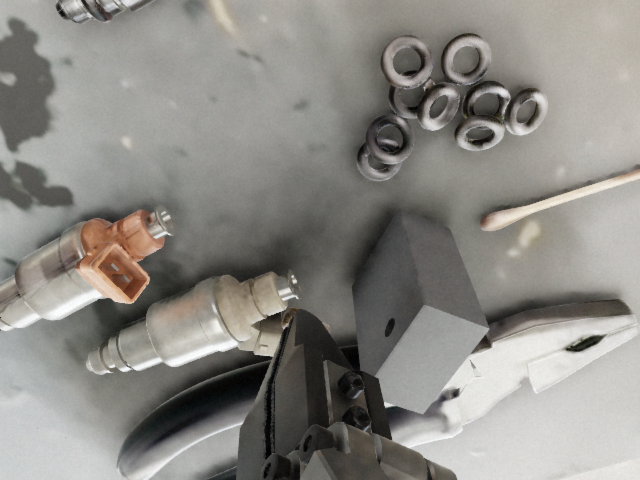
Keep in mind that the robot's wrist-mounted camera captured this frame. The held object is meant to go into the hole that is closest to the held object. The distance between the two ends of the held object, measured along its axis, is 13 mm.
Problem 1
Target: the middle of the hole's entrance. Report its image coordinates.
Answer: [389, 327]

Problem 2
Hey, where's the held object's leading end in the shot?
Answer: [328, 332]

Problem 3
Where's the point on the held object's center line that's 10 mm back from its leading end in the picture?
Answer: [297, 321]

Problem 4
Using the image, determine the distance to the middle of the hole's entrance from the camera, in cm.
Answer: 17.0 cm

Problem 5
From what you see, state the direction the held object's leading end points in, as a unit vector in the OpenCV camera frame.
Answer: [0.84, 0.36, 0.40]

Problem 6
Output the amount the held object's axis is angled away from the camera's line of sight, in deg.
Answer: 62

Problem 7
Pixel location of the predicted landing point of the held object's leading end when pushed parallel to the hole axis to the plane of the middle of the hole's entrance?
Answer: [374, 348]

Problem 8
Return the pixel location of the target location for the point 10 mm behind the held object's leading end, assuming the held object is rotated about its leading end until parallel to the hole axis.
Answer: [295, 321]

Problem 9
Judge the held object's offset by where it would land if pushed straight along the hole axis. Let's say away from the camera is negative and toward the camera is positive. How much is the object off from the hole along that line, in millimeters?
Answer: -5.8 mm

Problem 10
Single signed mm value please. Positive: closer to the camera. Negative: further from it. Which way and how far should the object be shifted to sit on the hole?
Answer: 5.8

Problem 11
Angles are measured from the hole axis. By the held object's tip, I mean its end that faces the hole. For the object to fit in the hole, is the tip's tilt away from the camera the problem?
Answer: Yes

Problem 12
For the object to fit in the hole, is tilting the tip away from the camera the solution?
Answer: No
